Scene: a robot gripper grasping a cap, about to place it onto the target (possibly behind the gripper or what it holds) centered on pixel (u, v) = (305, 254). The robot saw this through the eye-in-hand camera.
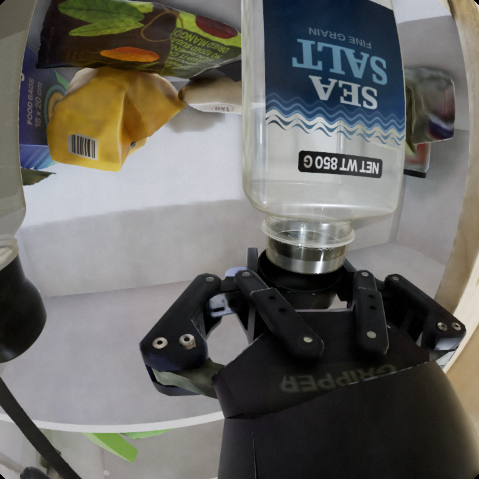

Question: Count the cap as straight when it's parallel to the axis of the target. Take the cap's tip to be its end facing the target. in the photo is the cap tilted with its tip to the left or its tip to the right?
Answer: right
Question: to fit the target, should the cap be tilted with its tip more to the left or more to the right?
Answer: left
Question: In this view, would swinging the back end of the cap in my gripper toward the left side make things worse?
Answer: Yes
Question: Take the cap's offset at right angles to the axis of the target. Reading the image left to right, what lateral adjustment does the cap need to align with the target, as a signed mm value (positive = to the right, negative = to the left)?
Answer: +2.5 mm
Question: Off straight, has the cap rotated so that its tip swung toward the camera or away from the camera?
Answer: Toward the camera
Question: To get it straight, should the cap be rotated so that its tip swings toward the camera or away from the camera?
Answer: Away from the camera
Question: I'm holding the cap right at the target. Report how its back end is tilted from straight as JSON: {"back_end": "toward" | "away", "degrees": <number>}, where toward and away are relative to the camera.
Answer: {"back_end": "away", "degrees": 6.5}
